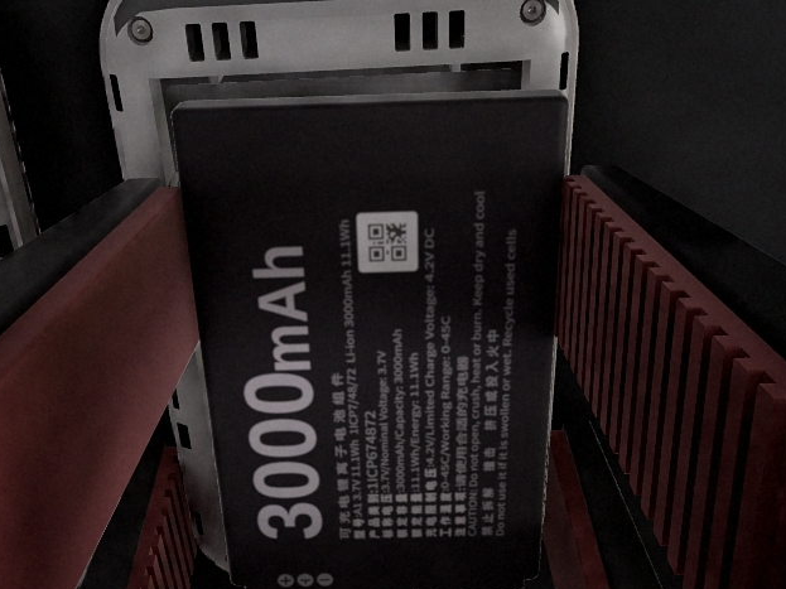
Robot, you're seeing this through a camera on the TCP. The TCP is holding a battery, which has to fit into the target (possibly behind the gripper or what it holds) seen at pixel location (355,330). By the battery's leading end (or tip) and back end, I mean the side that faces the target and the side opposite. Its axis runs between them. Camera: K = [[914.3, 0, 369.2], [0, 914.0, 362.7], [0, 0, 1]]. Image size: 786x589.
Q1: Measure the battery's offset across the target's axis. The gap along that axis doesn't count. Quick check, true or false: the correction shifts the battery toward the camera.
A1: True
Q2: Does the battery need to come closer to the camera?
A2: Yes.
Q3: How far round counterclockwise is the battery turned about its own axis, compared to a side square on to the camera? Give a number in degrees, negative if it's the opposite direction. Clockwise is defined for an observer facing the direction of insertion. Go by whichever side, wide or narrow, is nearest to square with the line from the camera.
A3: 1.1
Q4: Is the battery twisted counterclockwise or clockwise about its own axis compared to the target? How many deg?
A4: 0.9° clockwise
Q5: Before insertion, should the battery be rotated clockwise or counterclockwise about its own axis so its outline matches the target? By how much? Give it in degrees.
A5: 0.9° counterclockwise
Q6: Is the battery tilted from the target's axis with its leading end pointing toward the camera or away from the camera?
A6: Away
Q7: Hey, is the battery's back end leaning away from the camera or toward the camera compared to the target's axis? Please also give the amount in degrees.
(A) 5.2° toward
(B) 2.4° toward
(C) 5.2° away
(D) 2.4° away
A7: A
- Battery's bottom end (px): (377, 362)
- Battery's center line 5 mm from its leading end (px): (377, 378)
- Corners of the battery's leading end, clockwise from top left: (177, 99), (562, 86), (533, 567), (236, 573)
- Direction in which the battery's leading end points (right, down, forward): [0.00, -0.45, 0.89]
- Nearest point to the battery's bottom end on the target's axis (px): (355, 356)
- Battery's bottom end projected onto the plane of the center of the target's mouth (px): (376, 336)
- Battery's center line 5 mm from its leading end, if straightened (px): (378, 381)
